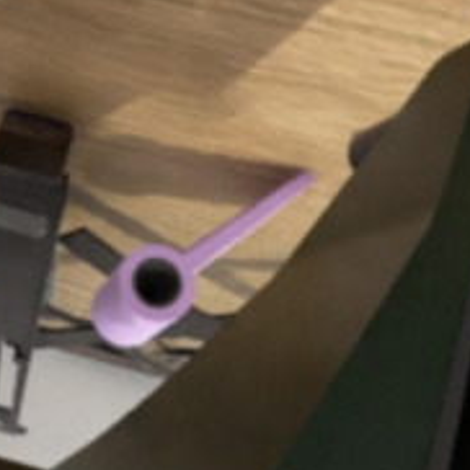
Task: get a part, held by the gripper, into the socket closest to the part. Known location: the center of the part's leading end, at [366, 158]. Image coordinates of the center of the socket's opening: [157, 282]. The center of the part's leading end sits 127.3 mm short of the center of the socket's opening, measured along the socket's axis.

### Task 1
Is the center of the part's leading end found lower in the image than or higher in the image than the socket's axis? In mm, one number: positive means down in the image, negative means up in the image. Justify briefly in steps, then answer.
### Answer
Leading end at [366, 158], socket at [157, 282]
Gap along the axis ≈ 127.3 mm
Pushed straight in, it lands at [160, 317]
Its miss has a component of 34.2 px down in the image
Scale that way ≈ 3.54 px/mm
Offset = 34.2 / 3.54 = 9.7 mm
So: +9.7
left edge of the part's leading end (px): [344, 153]
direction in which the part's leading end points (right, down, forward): [-0.53, 0.28, 0.80]
